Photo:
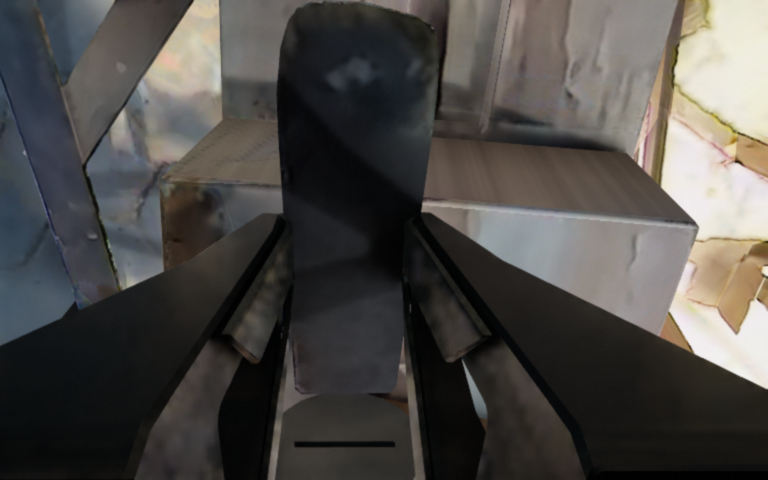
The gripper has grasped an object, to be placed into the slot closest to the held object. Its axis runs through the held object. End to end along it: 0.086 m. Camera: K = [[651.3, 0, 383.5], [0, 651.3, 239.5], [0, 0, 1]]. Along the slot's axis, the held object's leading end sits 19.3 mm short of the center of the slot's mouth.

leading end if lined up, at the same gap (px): (346, 381)
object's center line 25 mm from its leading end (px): (348, 311)
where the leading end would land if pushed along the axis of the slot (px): (343, 455)

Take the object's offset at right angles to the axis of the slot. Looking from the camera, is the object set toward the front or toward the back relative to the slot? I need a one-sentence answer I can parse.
It is set toward the front.

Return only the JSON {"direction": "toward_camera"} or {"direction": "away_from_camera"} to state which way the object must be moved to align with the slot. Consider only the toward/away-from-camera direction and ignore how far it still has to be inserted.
{"direction": "away_from_camera"}

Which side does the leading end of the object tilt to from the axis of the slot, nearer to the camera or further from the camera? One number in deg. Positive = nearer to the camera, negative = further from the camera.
-10

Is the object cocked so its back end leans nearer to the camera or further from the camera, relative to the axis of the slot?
nearer
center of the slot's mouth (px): (344, 444)
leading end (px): (345, 392)

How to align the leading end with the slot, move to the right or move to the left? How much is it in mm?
right, 0.2 mm
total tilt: 10 degrees
